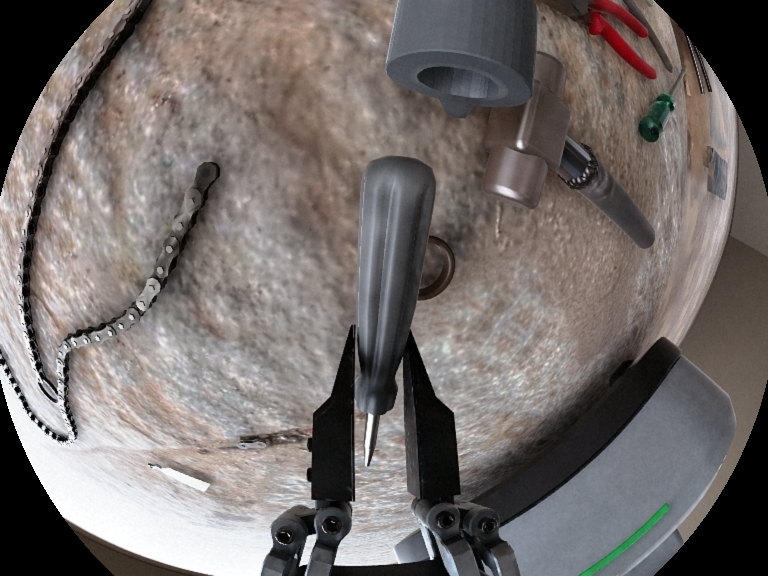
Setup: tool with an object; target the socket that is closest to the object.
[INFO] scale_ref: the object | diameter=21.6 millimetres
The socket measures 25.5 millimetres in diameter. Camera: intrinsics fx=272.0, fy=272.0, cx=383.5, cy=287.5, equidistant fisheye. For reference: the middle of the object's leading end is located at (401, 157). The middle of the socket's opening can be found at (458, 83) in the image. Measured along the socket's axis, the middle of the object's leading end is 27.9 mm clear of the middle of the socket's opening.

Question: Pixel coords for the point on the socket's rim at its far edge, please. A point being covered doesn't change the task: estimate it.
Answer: (453, 94)
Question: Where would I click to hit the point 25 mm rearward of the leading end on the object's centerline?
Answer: (392, 241)
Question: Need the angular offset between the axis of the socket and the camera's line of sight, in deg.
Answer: 69
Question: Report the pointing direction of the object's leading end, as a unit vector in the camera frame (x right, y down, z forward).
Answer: [0.10, -0.92, -0.37]
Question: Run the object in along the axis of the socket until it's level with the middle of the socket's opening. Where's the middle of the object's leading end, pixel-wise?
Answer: (416, 69)
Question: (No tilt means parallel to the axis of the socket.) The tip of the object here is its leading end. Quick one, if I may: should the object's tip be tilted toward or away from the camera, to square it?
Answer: Toward
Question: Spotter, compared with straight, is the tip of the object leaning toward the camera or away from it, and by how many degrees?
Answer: Away from the camera, 2°
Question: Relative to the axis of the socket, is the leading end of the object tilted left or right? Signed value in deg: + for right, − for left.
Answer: -3
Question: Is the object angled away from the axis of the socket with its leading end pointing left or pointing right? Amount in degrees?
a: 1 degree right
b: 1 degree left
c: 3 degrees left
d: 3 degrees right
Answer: c
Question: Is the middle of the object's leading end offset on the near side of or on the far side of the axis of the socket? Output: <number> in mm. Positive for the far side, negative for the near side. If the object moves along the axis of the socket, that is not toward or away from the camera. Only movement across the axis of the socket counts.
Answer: -5.7
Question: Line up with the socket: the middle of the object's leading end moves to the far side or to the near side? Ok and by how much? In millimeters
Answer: 5.7 mm to the far side
